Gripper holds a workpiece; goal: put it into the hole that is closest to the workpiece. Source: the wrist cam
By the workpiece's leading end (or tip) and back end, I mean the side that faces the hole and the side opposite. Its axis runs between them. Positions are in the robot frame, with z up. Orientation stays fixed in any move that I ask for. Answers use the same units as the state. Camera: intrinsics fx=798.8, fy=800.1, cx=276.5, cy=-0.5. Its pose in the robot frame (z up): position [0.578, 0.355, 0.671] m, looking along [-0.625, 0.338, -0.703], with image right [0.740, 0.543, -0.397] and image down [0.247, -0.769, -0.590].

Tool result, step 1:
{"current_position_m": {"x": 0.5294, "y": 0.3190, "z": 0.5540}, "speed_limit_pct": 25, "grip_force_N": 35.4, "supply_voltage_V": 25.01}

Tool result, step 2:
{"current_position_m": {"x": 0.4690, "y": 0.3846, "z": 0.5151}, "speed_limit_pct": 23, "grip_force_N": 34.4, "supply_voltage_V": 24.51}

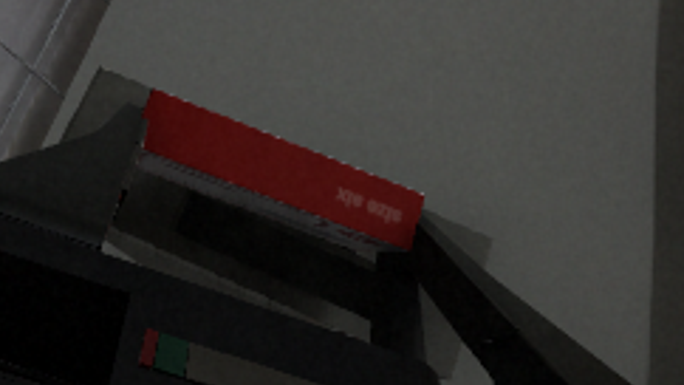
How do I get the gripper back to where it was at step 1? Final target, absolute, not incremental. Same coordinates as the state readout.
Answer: {"x": 0.5294, "y": 0.3190, "z": 0.5540}
